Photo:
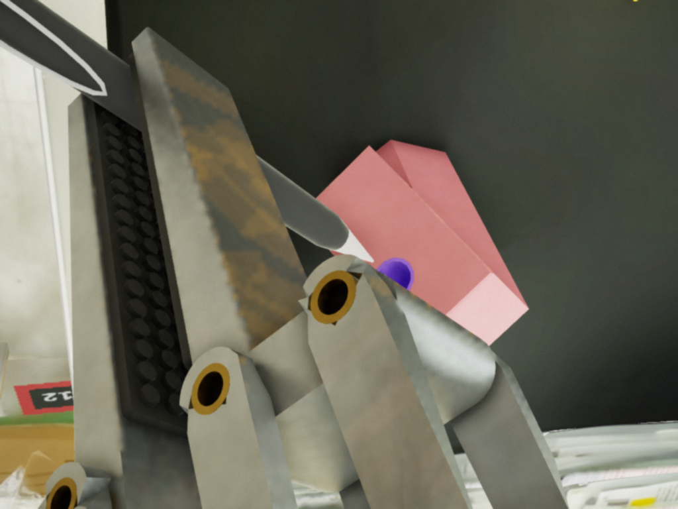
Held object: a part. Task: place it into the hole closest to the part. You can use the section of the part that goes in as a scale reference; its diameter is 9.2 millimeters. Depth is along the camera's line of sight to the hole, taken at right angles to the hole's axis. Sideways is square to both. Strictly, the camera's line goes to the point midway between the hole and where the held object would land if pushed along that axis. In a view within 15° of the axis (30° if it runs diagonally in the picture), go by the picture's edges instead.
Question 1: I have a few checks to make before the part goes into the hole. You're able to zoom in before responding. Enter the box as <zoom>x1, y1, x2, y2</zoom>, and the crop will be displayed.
<zoom>300, 160, 470, 330</zoom>
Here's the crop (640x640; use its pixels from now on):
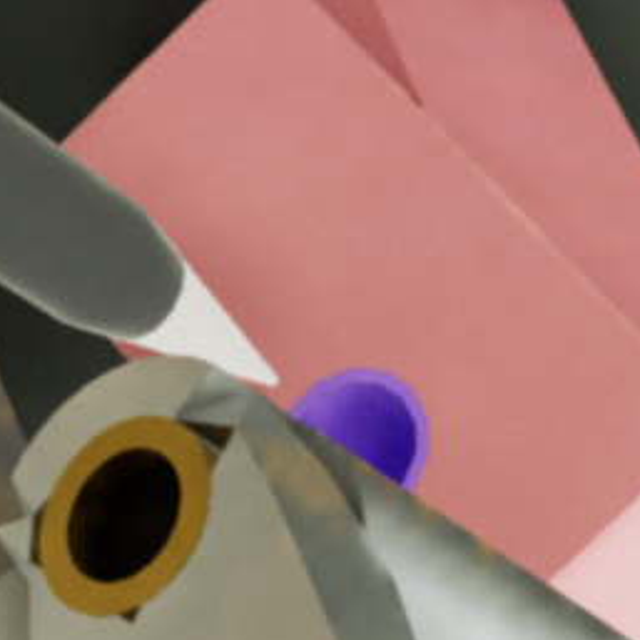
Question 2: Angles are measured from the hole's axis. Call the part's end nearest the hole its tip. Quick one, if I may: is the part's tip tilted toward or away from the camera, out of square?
Toward
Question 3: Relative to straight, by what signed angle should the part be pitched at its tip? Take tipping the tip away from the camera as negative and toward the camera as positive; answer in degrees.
-11.5°
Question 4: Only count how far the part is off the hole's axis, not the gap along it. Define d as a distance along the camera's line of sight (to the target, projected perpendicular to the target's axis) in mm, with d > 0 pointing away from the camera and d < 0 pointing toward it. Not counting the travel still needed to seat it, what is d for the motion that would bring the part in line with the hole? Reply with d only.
2
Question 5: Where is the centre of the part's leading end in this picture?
(274, 381)
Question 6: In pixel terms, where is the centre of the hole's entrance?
(351, 448)
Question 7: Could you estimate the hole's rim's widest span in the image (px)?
141
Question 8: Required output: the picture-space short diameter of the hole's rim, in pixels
120
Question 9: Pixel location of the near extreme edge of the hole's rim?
(401, 485)
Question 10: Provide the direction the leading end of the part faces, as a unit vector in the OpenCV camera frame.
[0.61, 0.40, 0.69]
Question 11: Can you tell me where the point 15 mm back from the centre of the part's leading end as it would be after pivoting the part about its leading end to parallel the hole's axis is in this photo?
(173, 305)
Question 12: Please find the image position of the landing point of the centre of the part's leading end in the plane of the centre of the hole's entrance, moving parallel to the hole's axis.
(377, 459)
